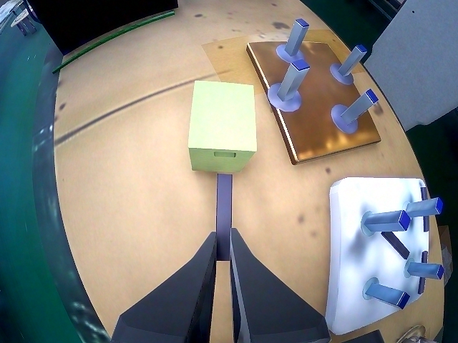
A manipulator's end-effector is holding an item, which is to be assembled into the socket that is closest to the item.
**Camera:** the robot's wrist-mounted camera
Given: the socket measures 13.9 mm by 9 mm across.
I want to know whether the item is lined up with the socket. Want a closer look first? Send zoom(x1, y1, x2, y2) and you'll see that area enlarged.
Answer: zoom(180, 120, 300, 240)
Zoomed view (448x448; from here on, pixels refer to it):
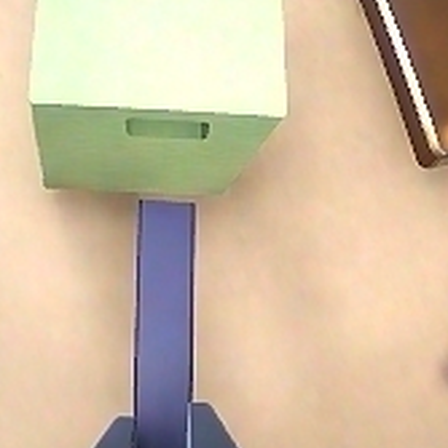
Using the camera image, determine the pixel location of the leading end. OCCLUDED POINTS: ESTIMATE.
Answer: (167, 200)
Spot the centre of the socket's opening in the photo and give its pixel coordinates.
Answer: (167, 129)
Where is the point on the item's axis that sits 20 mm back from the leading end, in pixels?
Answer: (164, 323)
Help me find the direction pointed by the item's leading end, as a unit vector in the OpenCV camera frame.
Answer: [0.02, -0.97, 0.25]
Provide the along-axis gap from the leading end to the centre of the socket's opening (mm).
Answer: 10
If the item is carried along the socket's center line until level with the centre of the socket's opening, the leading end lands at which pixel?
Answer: (168, 139)
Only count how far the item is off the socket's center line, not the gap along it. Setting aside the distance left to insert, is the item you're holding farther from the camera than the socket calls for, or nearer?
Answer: Farther
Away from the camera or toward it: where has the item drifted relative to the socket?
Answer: Away from it
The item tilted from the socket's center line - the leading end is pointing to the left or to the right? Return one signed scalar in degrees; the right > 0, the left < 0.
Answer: +0.6
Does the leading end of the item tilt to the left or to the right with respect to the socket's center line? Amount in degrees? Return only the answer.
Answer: 0.6 degrees right
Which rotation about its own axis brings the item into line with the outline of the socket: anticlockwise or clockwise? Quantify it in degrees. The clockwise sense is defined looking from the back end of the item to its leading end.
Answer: 0.4 degrees clockwise
